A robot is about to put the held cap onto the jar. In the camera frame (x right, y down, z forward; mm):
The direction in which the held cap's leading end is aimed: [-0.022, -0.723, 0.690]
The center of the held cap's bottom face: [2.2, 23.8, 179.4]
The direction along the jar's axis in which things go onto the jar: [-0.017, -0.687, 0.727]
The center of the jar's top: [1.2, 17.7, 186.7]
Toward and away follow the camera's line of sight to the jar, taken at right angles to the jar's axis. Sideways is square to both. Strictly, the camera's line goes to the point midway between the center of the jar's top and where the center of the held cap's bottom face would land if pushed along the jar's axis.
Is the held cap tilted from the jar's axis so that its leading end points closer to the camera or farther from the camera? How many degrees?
closer, 3 degrees
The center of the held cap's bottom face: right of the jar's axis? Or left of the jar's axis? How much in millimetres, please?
right, 1 mm
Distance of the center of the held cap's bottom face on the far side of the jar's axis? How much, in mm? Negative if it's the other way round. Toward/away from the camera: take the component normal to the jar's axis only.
-1
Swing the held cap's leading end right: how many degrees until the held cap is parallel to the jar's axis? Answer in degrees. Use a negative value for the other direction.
0
